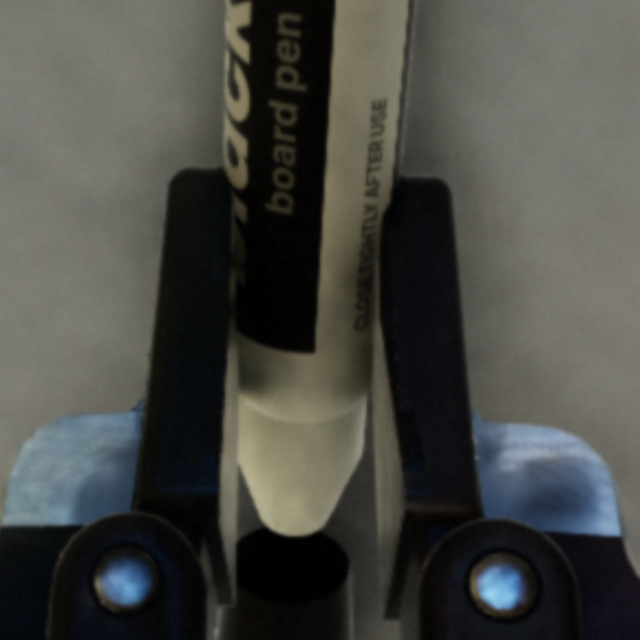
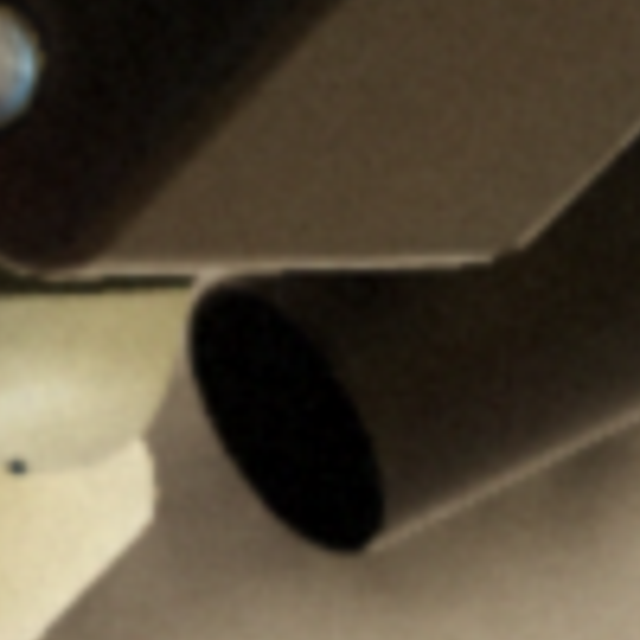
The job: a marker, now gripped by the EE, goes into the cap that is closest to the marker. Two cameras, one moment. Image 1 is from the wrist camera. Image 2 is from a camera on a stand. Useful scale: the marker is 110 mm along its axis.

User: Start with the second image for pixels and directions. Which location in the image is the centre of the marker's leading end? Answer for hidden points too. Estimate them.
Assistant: (100,453)
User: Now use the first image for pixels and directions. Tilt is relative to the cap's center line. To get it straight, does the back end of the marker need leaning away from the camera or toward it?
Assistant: Away from the camera
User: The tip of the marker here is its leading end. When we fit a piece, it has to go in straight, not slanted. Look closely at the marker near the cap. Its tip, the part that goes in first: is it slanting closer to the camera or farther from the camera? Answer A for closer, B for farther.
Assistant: B
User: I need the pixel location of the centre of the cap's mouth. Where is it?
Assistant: (288,565)
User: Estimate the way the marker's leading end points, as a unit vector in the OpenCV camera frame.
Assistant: [-0.05, 0.89, 0.46]
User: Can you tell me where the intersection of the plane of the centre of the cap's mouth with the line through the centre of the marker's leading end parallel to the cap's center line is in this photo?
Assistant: (289,588)
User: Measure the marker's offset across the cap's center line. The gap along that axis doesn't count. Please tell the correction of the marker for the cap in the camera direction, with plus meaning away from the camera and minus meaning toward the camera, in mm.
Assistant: +4 mm
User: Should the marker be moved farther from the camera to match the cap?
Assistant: Yes
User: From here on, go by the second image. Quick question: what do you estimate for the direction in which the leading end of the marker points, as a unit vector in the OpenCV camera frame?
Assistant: [0.80, -0.37, 0.47]
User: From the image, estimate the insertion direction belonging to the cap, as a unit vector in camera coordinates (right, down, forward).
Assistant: [0.79, -0.47, 0.39]
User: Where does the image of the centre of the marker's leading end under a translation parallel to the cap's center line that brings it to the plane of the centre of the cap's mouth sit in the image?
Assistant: (278,346)
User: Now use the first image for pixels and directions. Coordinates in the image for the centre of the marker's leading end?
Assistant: (294,510)
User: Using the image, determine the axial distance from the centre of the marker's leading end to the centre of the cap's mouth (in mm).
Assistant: 11 mm
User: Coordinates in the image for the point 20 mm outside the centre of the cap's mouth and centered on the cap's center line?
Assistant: (296,420)
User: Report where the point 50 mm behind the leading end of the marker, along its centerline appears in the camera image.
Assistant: (314,120)
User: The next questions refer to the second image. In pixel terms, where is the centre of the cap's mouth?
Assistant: (290,416)
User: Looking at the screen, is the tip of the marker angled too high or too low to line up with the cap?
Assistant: Too low
